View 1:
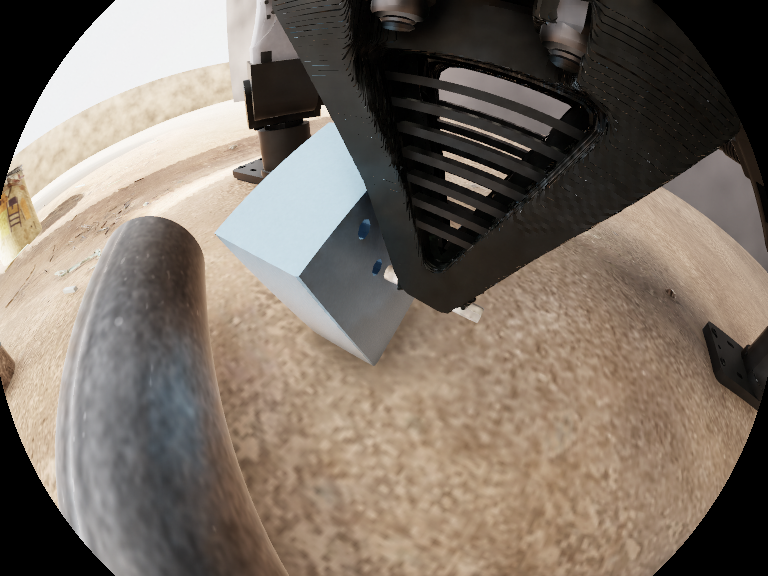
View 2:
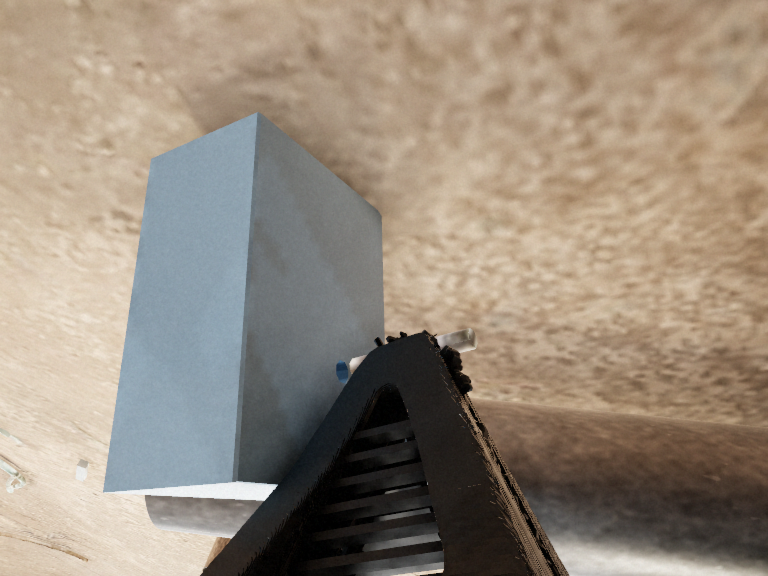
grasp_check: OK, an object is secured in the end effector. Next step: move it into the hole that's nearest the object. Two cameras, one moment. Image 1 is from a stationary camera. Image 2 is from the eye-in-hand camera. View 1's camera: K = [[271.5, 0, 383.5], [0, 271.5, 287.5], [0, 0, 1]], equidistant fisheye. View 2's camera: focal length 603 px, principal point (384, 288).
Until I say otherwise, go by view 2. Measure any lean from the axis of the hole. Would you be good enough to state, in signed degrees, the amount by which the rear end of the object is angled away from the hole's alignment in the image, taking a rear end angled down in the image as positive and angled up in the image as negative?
-4°
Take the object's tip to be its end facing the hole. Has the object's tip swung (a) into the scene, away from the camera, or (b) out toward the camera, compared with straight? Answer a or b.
b
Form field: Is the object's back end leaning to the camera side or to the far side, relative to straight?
The back end leans 2° to the far side.
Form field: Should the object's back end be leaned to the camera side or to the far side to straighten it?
The back end should be leaned 2° to the camera side.
